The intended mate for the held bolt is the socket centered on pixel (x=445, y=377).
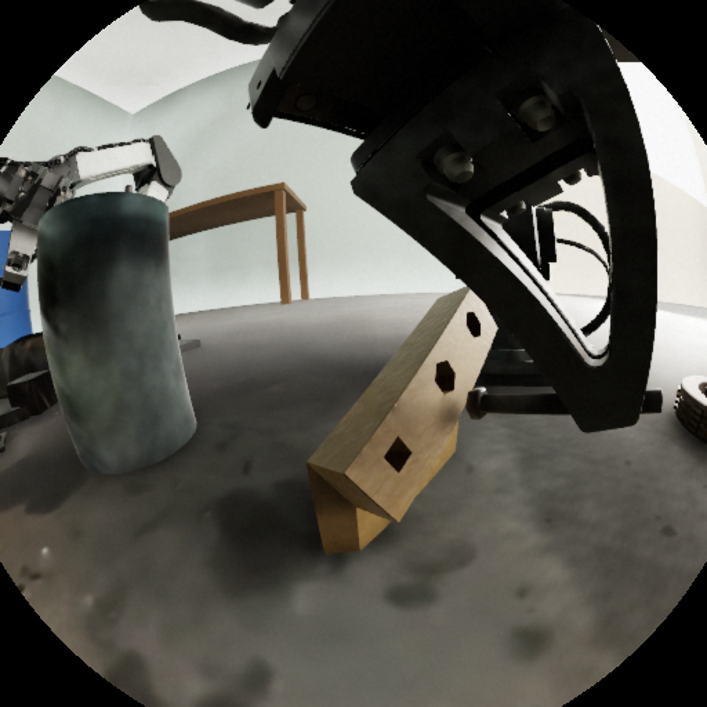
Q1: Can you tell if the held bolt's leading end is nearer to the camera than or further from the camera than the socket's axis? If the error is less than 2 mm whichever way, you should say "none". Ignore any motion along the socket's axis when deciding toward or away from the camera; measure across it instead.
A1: Further

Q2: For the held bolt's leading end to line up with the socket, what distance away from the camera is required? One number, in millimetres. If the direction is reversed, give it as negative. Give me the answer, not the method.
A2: -5.4
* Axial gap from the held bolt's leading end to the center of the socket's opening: 4.4 mm

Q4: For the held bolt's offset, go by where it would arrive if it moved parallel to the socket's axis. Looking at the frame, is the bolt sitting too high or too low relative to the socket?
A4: Too low

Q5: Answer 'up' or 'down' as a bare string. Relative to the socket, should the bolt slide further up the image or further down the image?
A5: up
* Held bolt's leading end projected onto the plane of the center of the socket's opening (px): [459, 404]
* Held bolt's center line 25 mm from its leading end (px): [554, 404]

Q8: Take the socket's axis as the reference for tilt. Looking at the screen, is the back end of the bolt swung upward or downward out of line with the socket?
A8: downward

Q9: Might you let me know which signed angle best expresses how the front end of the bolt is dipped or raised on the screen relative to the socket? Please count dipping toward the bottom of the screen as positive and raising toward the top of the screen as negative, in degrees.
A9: -7°

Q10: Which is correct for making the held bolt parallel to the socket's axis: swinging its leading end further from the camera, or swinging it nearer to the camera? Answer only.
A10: Further

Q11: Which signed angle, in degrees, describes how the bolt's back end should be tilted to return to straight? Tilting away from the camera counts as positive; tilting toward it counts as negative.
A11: -2°
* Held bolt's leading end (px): [471, 403]
